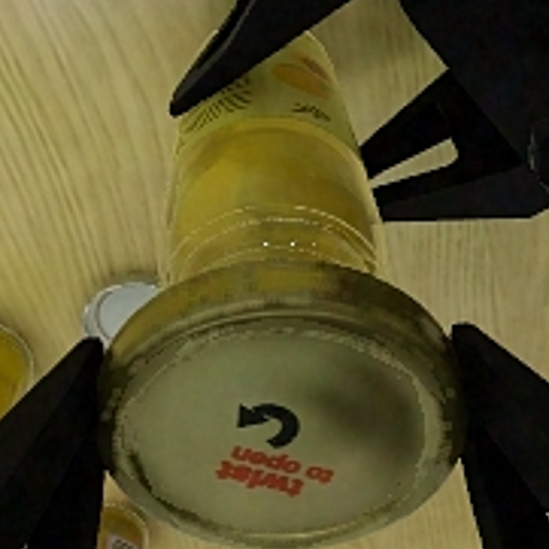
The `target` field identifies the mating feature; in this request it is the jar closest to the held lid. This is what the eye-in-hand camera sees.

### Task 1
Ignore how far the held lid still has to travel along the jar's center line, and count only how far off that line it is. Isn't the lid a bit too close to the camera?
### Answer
Yes
